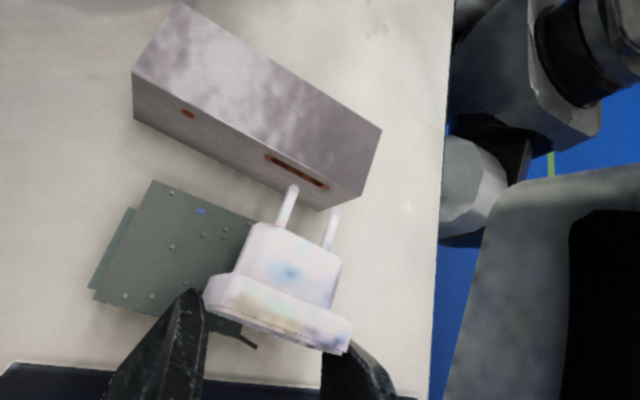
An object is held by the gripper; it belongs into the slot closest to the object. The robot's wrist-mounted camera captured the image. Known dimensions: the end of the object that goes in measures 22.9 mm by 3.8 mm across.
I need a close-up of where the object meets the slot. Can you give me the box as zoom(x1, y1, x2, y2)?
zoom(190, 140, 440, 390)
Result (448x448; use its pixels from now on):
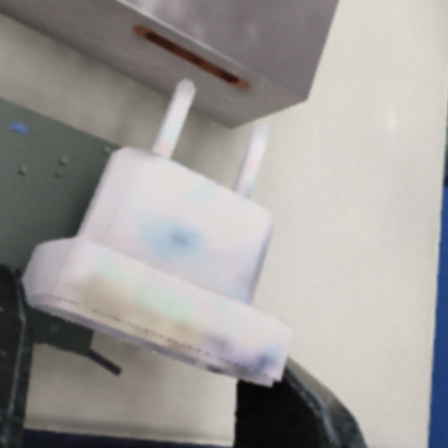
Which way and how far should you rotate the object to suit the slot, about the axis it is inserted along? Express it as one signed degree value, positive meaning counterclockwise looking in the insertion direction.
+4°
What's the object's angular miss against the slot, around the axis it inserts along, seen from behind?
4 degrees clockwise
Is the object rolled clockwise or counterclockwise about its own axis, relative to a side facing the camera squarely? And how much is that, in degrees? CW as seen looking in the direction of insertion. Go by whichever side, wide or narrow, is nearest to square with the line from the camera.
24° clockwise
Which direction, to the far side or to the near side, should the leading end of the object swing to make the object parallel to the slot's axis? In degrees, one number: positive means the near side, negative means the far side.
4
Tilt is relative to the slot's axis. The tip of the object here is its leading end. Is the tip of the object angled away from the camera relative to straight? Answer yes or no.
yes
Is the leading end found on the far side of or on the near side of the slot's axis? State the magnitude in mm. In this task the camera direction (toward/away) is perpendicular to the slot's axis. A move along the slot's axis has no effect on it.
6.4 mm to the near side
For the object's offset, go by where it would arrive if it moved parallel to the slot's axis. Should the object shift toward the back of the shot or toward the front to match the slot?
Toward the back
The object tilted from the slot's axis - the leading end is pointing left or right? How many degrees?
1° left
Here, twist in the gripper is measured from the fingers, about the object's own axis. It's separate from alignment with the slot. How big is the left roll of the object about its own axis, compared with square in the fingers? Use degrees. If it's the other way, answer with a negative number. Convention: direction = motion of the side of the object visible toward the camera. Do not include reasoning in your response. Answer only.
-3
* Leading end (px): (226, 103)
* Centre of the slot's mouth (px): (192, 58)
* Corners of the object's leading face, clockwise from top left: (176, 79), (184, 74), (275, 126), (265, 129)
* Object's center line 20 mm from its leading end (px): (195, 193)
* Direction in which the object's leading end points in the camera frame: [0.30, -0.86, 0.41]
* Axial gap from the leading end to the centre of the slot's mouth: 9.3 mm
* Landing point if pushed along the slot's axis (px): (241, 64)
